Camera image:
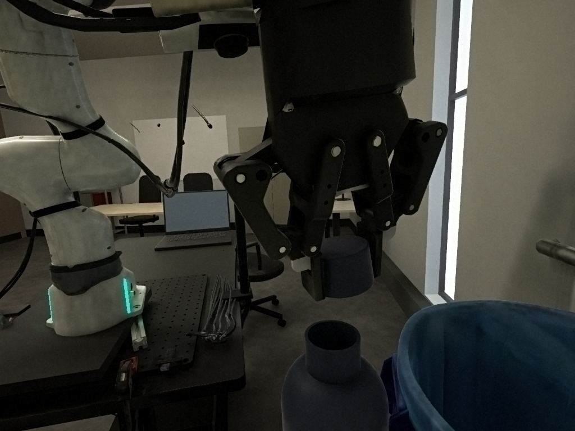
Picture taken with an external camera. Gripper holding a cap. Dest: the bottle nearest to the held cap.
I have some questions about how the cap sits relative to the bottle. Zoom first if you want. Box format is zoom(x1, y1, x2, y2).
zoom(270, 220, 460, 410)
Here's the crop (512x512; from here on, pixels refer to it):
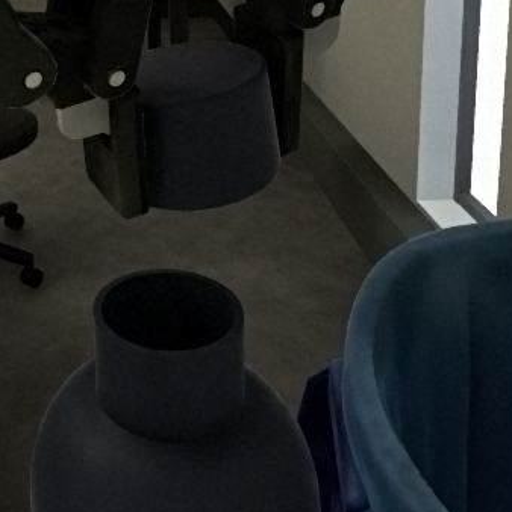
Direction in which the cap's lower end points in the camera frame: [0.21, 0.95, 0.23]
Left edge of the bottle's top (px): (92, 304)

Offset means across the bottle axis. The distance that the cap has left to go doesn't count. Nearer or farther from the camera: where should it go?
nearer

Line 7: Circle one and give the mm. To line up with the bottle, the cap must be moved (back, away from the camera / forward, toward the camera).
Forward, toward the camera, 21 mm
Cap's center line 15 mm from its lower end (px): (188, 117)
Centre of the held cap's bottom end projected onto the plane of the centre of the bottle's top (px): (199, 265)
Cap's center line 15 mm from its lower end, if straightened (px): (197, 114)
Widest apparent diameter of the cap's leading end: 164 px
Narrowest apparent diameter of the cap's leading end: 79 px
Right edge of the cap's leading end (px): (281, 160)

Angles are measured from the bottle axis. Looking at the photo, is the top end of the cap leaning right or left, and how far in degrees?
Left, 8.6°

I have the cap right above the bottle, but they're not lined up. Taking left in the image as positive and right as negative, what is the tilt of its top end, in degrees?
8.6°

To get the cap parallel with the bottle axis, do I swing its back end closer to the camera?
No
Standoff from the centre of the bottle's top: 27 mm
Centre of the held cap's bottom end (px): (198, 169)
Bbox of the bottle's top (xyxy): [93, 268, 244, 356]
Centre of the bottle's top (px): (167, 308)
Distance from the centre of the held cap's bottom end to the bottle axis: 22 mm
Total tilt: 9.8°
